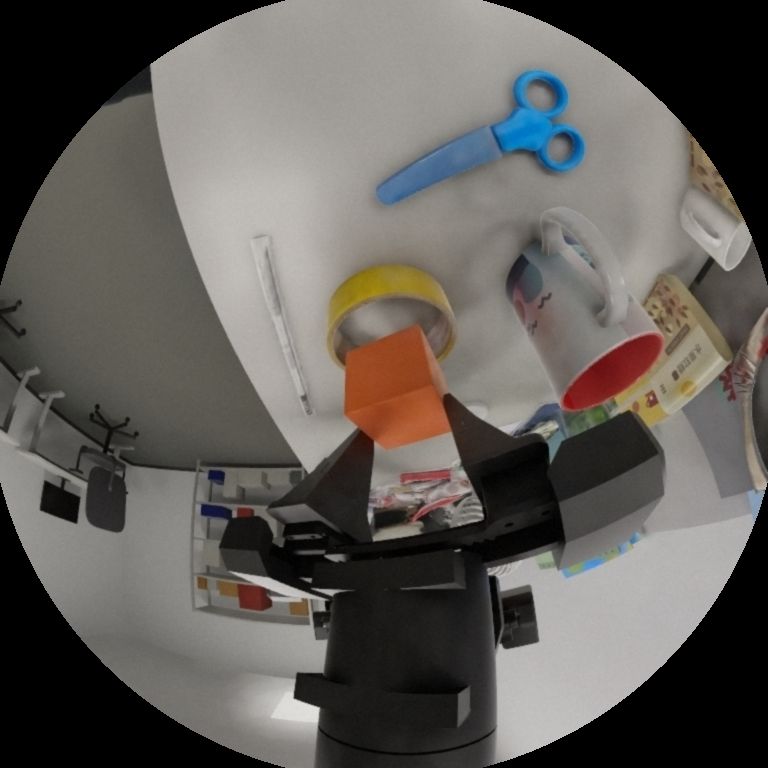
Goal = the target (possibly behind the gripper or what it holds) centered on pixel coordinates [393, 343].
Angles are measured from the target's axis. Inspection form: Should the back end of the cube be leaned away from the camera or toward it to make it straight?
The back end should be leaned 6° away from the camera.
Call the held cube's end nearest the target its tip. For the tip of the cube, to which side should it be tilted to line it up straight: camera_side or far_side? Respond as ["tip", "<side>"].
["tip", "camera_side"]
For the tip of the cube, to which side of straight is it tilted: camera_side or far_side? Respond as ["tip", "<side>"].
["tip", "far_side"]
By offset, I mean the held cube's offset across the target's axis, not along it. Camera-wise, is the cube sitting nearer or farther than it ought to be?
farther
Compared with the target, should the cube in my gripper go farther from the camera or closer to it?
It should go closer to the camera.
